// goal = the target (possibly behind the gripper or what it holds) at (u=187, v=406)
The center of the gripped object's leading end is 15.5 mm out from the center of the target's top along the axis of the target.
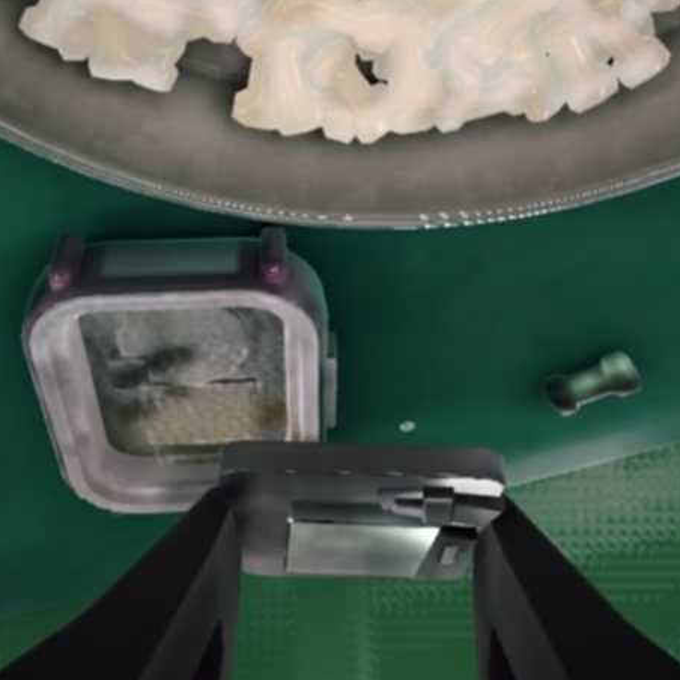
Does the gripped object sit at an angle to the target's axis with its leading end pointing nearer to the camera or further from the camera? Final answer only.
Nearer

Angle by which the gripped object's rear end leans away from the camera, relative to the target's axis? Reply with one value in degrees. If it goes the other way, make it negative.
14

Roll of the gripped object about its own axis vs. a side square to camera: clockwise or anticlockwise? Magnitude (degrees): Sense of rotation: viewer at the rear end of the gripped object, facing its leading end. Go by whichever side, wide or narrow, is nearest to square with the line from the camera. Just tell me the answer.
Clockwise, 1 deg

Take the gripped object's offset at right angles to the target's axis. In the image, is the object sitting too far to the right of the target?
Yes

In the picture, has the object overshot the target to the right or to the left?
It has overshot to the right.

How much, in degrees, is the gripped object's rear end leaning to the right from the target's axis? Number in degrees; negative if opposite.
-5

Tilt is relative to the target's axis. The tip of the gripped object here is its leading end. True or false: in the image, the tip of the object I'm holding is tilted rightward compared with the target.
True

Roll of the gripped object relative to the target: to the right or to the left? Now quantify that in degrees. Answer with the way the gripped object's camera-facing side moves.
Left, 1 deg

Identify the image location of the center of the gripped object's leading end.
(357, 505)

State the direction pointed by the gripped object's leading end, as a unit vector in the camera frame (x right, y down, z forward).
[0.02, -0.81, 0.58]

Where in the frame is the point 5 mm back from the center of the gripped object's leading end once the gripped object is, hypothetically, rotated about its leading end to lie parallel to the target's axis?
(361, 544)

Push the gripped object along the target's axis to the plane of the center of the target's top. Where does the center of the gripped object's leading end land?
(348, 398)
